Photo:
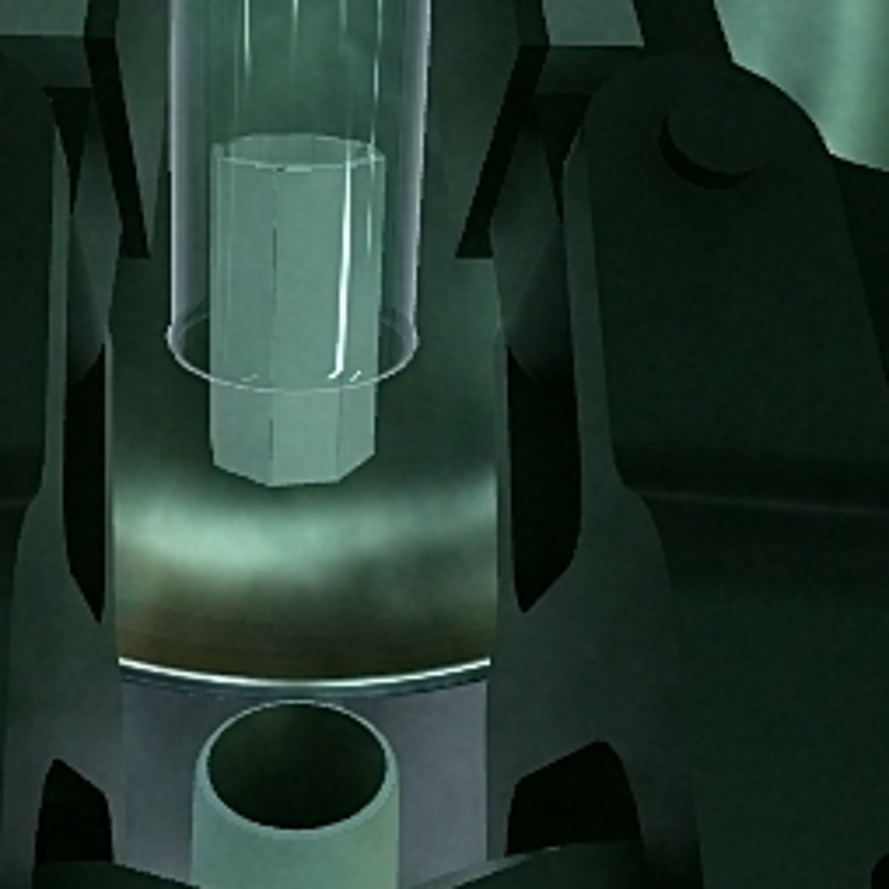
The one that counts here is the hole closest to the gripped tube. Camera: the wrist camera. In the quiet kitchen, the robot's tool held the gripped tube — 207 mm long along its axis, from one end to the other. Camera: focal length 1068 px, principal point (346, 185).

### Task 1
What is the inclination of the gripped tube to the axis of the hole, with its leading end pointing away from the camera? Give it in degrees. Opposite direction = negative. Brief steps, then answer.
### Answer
If it were straight, the gripped tube would be seen about 66° from end-on
It's seen about 63° from end-on
Its tail end leans 66 - 63 = 3° nearer to the camera, so its leading end points further from the camera
Answer: 3
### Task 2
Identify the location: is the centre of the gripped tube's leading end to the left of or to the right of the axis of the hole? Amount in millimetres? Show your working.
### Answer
Leading end at (290, 444), hole at (297, 761)
Gap along the axis ≈ 28.9 mm
Pushed straight in, it lands at (283, 742)
Its miss has a component of 15.0 px to the left
Scale that way ≈ 11.07 px/mm
Offset = 15.0 / 11.07 = 1.4 mm
Answer: 1.4 mm left
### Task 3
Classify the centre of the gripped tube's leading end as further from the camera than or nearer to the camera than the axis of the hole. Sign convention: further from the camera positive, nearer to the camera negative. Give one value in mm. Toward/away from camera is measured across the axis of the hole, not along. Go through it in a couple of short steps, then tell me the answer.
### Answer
Leading end at (290, 444), hole at (297, 761)
Gap along the axis ≈ 28.9 mm
Pushed straight in, it lands at (283, 742)
Its miss has a component of 19.7 px further from the camera
Scale that way ≈ 7.68 px/mm
Offset = 19.7 / 7.68 = 2.6 mm
Answer: 2.6
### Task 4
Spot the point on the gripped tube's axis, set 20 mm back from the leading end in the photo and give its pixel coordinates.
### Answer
(295, 223)
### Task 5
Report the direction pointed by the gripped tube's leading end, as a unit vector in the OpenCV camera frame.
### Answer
[-0.03, 0.97, 0.24]
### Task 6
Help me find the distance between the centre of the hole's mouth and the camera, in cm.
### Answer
10.8 cm
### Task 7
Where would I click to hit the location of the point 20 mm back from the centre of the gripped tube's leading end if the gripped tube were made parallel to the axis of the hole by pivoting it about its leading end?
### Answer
(296, 219)
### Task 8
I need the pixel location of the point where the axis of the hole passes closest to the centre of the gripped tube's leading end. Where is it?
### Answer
(306, 457)
